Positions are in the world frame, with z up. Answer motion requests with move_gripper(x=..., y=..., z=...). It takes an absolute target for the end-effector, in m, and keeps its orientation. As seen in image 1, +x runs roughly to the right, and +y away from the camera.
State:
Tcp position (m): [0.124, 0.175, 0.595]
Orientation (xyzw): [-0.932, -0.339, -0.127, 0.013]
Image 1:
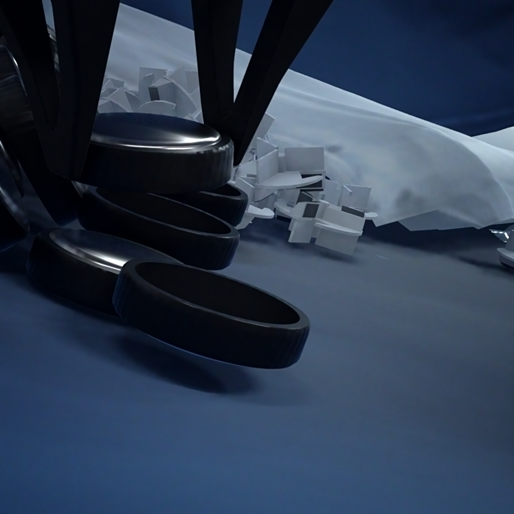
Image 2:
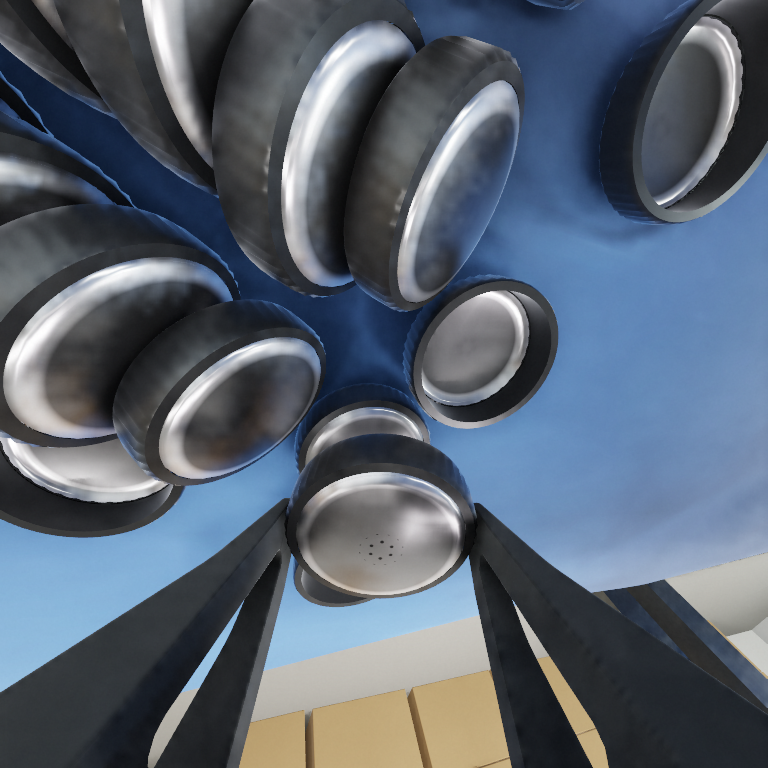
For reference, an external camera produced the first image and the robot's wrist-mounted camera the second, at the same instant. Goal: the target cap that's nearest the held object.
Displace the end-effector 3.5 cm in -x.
move_gripper(x=0.089, y=0.175, z=0.595)
